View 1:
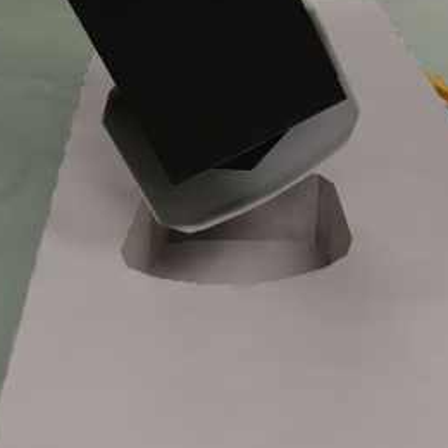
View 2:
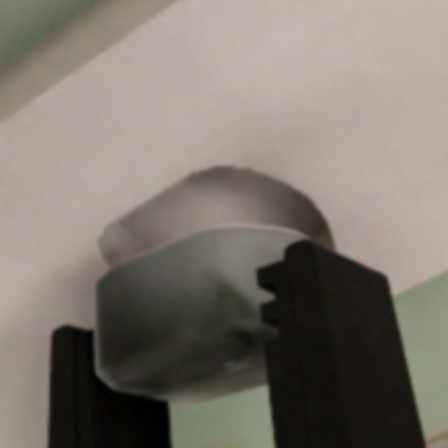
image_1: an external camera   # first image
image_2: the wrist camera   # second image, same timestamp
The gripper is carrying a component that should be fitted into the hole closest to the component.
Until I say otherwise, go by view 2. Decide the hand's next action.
Tilt the component's tail end 11 deg to the left and 28 deg toward the viewer, pivoting on its leading end. Move the component 3.6 mm away from the viewer. Then push it straight in.
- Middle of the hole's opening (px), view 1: (236, 220)
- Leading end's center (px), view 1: (266, 172)
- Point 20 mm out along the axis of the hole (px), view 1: (239, 27)
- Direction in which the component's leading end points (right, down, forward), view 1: [0.46, 0.83, 0.31]
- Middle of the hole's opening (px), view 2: (220, 248)
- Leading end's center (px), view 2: (218, 258)
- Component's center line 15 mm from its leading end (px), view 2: (229, 377)
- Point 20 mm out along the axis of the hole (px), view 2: (208, 358)
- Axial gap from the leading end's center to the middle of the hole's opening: 6.4 mm
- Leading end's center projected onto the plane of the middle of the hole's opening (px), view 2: (221, 227)
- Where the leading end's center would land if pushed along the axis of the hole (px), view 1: (264, 230)
